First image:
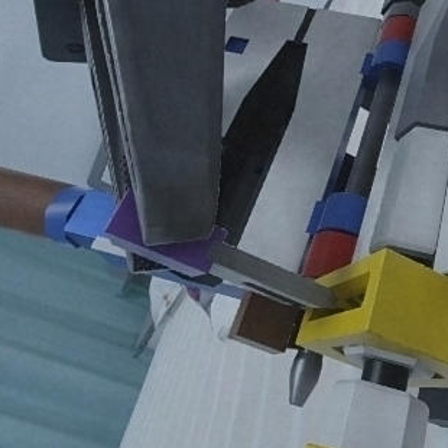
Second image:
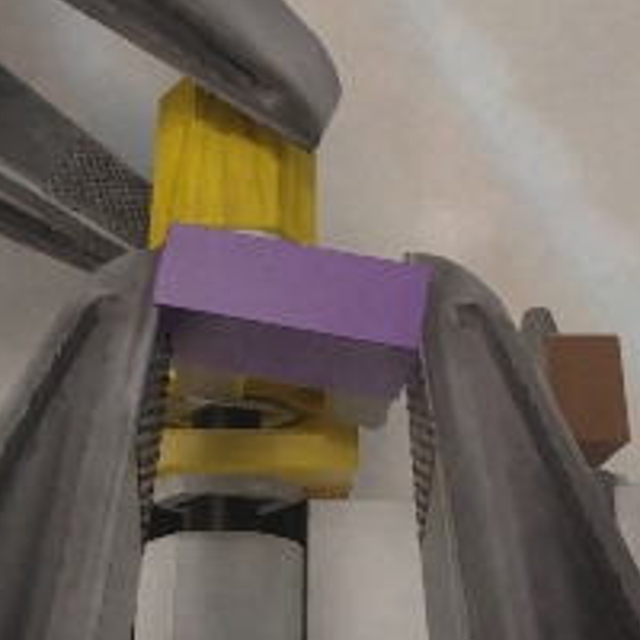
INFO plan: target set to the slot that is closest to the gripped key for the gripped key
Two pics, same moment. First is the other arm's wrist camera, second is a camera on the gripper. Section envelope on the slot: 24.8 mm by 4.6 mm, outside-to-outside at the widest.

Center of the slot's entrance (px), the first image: [336, 298]
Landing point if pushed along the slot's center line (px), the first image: [321, 304]
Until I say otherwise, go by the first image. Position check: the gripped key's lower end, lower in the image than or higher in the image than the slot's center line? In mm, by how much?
Lower, 2.1 mm
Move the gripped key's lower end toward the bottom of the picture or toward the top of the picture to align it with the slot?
Up
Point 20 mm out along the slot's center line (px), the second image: [220, 357]
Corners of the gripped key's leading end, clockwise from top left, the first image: [303, 295], [341, 297], [336, 311], [299, 307]
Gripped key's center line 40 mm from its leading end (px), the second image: [292, 293]
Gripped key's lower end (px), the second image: [282, 403]
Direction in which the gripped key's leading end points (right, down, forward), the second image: [-0.09, 0.44, 0.89]
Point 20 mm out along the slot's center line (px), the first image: [243, 259]
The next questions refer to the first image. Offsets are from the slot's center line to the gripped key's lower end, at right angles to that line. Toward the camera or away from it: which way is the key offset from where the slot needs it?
Away
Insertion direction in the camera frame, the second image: [-0.09, 0.45, 0.89]
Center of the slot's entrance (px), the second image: [224, 405]
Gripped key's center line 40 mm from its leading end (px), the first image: [131, 223]
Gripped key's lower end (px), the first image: [318, 302]
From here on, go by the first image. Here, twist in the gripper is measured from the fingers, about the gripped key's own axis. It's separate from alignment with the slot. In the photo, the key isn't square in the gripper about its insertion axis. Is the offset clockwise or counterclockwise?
Clockwise
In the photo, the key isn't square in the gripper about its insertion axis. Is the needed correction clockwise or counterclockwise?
Counterclockwise
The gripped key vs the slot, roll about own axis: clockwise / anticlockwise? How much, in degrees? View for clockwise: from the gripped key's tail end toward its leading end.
Clockwise, 10 deg
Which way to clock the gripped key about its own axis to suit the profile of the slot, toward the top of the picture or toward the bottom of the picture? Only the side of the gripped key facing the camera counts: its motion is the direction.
Up
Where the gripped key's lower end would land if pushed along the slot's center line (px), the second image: [282, 405]
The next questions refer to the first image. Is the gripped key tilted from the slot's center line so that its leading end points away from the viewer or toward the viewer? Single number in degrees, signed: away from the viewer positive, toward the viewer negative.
0
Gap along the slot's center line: 0.8 mm
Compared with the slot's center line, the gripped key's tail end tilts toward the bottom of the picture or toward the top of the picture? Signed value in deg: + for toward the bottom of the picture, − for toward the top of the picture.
0
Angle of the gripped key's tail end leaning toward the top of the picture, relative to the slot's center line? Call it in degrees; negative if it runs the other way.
0
